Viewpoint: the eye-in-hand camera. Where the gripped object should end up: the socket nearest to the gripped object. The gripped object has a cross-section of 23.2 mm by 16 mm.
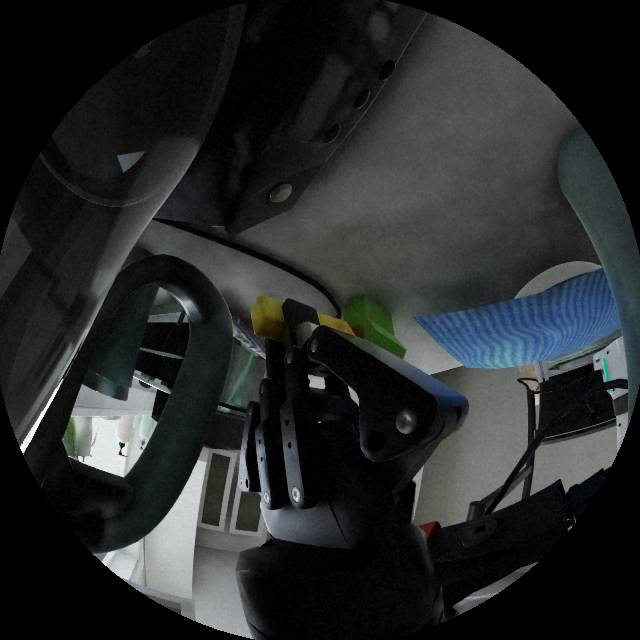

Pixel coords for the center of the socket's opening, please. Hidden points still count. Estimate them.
(354, 341)
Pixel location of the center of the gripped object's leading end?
(347, 337)
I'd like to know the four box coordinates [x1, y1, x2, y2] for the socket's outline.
[345, 323, 363, 359]
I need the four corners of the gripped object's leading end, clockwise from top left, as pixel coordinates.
(347, 321), (360, 341), (347, 355), (336, 334)
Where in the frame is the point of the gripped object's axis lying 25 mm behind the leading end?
(322, 331)
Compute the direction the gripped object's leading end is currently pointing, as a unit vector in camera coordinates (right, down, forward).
[0.78, 0.23, 0.59]
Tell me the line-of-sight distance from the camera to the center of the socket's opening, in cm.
17.8 cm
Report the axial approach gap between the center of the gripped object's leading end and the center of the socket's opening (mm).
9
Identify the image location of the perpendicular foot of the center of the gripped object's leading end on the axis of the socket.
(346, 337)
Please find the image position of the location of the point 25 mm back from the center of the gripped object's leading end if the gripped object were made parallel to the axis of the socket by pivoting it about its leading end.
(322, 324)
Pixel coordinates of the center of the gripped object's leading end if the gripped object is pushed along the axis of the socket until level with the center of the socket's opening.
(355, 342)
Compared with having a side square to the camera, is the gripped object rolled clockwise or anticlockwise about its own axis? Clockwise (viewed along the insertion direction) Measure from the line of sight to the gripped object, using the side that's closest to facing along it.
clockwise
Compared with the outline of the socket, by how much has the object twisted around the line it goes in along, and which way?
Anticlockwise, 25°.
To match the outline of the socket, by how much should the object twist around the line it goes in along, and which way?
Clockwise, 25°.
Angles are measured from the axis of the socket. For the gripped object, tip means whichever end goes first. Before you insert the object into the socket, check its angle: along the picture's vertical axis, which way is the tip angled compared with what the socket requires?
Up
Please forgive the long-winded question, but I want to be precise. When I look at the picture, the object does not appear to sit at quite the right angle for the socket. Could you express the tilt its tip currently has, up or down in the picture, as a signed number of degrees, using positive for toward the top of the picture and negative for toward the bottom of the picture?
+10°
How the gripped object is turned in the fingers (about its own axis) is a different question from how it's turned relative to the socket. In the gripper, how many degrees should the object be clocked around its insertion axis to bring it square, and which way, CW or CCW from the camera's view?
8° CW
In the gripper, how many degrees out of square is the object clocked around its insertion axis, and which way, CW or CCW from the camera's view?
8° CCW
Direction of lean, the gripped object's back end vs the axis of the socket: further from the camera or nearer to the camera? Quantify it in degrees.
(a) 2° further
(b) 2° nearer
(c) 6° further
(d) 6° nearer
d
